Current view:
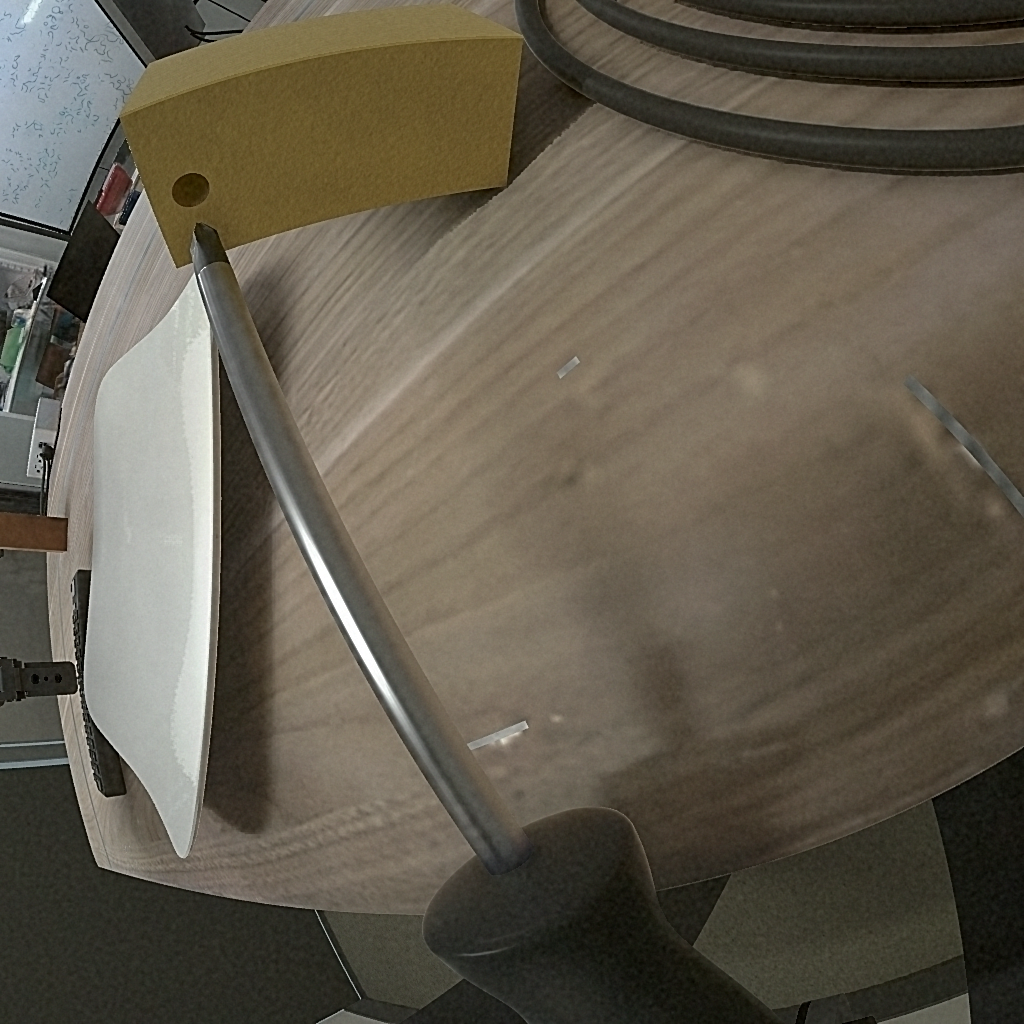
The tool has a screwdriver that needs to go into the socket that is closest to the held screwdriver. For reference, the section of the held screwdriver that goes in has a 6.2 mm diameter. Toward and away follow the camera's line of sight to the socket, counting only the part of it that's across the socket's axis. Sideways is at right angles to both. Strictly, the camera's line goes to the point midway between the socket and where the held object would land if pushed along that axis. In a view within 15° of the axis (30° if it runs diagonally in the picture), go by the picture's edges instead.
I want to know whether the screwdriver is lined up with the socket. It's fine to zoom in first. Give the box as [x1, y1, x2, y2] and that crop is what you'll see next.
[80, 110, 280, 310]
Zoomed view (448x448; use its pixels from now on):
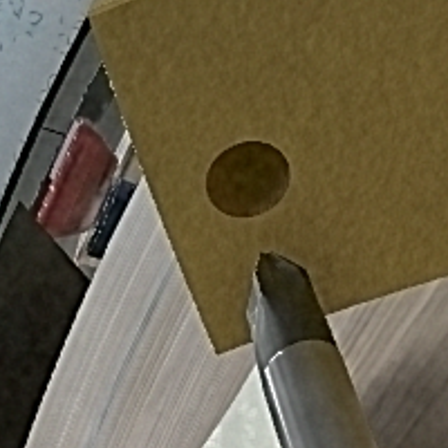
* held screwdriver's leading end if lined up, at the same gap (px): (245, 207)
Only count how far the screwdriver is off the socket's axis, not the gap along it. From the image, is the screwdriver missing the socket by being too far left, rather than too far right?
No
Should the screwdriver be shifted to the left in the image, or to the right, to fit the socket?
It should be shifted to the left.
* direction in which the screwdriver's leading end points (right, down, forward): [-0.51, -0.84, 0.17]
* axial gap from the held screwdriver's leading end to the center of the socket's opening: 5.1 mm
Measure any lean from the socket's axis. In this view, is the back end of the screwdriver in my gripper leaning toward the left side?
No
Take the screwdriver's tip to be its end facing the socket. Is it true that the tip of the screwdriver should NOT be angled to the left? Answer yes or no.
yes
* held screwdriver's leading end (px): (265, 256)
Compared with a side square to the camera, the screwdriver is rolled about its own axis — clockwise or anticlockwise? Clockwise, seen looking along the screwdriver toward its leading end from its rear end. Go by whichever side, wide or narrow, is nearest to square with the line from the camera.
clockwise
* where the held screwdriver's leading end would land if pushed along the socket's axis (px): (266, 228)
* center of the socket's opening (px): (247, 180)
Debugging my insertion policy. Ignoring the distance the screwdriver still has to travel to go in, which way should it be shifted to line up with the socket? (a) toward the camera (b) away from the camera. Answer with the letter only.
a
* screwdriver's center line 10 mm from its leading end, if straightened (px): (263, 321)
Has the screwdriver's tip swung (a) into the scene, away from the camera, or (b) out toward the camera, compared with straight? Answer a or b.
b
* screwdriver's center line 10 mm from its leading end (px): (288, 330)
